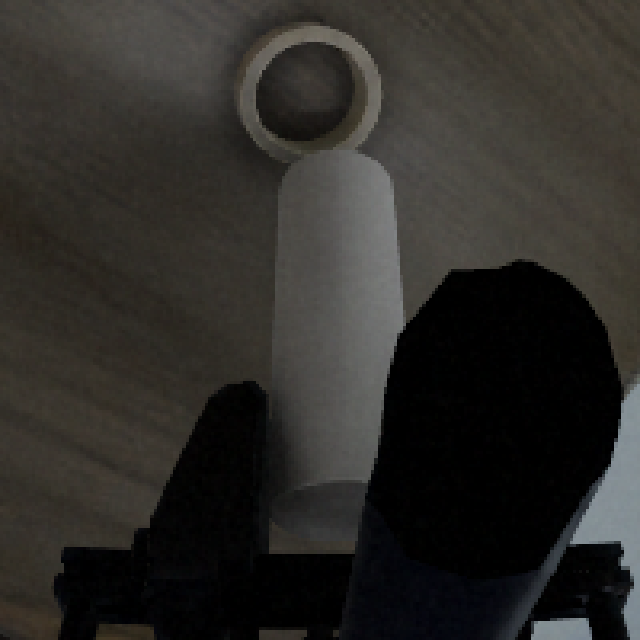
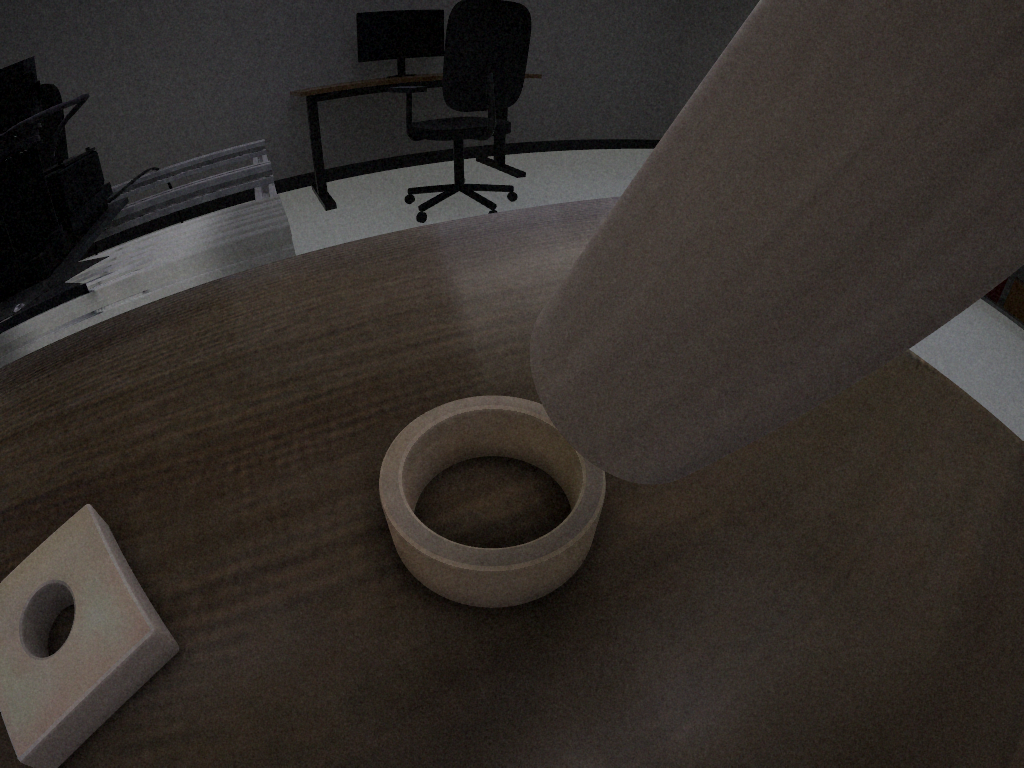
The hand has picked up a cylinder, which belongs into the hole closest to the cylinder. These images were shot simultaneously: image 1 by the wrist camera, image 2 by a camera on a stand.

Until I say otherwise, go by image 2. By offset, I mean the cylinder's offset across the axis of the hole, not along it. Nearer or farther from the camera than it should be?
nearer

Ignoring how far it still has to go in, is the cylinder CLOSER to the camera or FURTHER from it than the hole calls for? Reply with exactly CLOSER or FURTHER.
CLOSER

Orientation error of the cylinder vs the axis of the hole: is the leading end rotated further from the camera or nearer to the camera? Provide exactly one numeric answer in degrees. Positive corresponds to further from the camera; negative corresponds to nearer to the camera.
19

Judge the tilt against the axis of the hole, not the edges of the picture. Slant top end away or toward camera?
away

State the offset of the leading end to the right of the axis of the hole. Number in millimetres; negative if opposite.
19

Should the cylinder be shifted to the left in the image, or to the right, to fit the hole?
It should be shifted to the left.

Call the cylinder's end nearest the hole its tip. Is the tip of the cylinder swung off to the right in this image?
No.
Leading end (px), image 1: (336, 191)
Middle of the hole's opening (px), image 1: (312, 98)
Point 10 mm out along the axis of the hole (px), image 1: (320, 104)
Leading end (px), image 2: (632, 377)
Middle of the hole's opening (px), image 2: (492, 467)
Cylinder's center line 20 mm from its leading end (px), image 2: (734, 286)
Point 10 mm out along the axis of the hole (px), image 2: (491, 427)
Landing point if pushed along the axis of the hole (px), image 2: (601, 500)
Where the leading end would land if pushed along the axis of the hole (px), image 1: (314, 165)

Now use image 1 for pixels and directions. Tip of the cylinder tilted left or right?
Right
